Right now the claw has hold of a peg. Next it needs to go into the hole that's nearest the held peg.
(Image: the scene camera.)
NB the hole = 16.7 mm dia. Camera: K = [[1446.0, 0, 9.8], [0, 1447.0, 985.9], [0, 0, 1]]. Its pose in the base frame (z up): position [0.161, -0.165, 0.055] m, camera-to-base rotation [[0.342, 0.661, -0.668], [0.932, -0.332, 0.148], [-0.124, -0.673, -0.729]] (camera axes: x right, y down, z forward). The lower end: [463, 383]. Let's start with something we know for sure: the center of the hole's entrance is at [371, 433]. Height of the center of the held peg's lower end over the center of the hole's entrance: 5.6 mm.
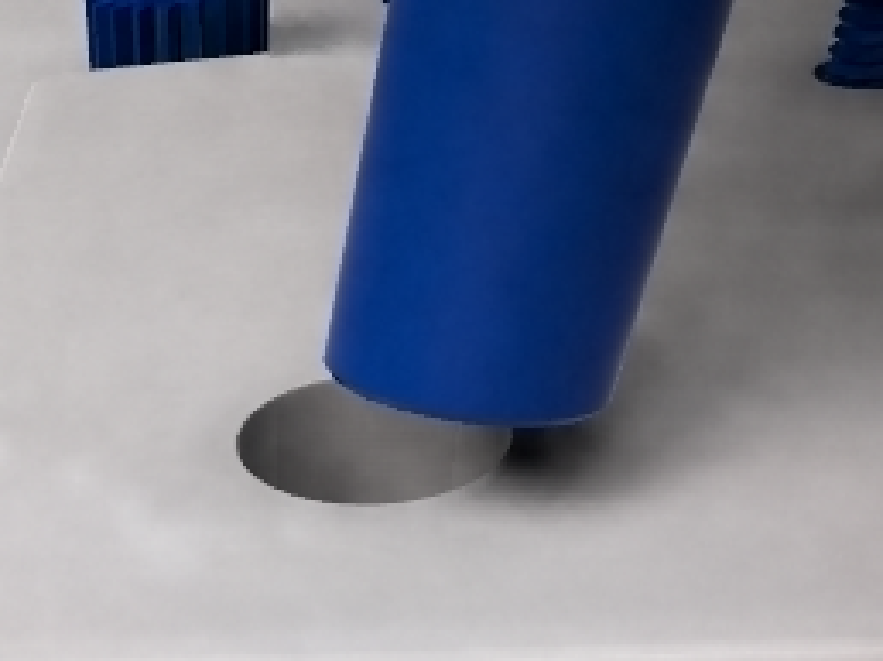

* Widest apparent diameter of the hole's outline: 272 px
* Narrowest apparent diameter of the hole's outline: 129 px
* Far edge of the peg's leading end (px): [459, 346]
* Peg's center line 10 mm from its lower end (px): [510, 188]
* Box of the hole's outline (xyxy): [238, 372, 510, 502]
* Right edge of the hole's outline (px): [510, 432]
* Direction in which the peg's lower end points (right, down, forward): [-0.06, 0.78, 0.62]
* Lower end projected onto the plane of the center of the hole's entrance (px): [453, 474]
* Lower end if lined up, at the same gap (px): [377, 345]
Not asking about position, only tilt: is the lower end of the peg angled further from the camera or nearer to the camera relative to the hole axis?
Nearer
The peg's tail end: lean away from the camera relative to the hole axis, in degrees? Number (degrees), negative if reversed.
11
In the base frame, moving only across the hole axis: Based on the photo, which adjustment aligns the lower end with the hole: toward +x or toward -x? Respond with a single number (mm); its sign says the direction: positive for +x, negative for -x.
-7.1
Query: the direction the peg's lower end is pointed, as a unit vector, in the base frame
[0.08, -0.22, -0.97]
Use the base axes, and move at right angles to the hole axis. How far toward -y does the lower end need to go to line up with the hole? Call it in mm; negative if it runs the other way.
1.5
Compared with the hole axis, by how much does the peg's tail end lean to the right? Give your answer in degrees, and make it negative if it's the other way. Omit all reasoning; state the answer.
8
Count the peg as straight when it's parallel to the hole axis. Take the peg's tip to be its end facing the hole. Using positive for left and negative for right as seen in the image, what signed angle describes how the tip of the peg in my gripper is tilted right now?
8°
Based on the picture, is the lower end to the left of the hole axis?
No
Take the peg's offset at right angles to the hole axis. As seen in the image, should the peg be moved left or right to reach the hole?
Left
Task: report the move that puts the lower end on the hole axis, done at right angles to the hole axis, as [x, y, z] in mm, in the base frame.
[-7.1, -1.5, 0.0]
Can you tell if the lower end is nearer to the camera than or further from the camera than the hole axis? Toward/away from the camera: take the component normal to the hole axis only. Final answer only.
Nearer
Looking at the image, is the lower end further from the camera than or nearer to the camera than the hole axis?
Nearer
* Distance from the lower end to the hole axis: 7.3 mm
